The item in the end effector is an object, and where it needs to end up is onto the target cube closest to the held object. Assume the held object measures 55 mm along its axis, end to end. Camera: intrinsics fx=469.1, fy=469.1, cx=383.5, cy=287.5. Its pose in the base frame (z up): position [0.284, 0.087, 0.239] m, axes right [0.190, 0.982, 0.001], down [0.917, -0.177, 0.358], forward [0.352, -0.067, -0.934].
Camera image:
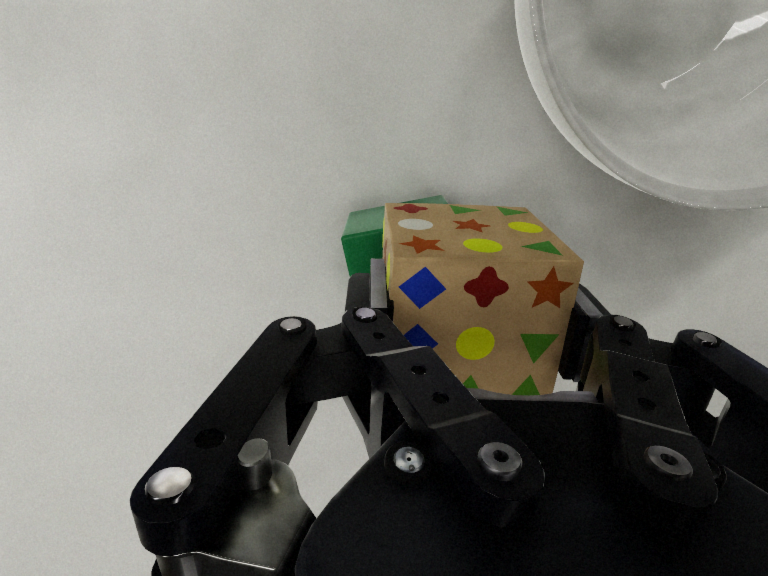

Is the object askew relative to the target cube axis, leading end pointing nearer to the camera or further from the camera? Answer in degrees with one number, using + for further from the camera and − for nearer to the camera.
-5.2
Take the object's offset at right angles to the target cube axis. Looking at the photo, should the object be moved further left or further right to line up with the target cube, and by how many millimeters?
Further left, 17.4 mm
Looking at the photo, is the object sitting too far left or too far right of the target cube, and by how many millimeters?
Too far right, 17.4 mm
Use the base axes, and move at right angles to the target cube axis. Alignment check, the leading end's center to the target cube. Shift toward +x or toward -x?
+x
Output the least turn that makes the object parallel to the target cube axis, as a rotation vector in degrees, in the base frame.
[0, -5, 0]
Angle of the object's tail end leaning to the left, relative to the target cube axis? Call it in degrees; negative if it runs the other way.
0.0
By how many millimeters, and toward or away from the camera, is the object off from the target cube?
4.6 mm toward the camera.
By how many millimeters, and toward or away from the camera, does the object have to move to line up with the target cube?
4.6 mm away from the camera.
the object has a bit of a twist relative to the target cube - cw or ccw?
cw
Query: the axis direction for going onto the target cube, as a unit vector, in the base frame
[0.00, 0.00, -1.00]
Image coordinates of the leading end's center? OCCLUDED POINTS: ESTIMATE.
[448, 268]
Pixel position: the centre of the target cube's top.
[408, 281]
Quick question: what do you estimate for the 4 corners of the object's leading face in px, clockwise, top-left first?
[385, 200], [526, 205], [504, 327], [379, 324]
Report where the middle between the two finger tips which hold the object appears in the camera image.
[456, 285]
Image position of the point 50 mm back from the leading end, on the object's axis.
[473, 334]
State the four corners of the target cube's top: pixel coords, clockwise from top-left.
[339, 237], [457, 214], [472, 322], [363, 341]
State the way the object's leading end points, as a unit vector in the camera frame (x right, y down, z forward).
[-0.02, -0.44, 0.90]
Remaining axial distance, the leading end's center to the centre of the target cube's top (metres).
0.0099 m
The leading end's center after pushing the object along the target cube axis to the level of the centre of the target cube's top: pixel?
[445, 260]
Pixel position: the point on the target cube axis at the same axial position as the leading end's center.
[409, 289]
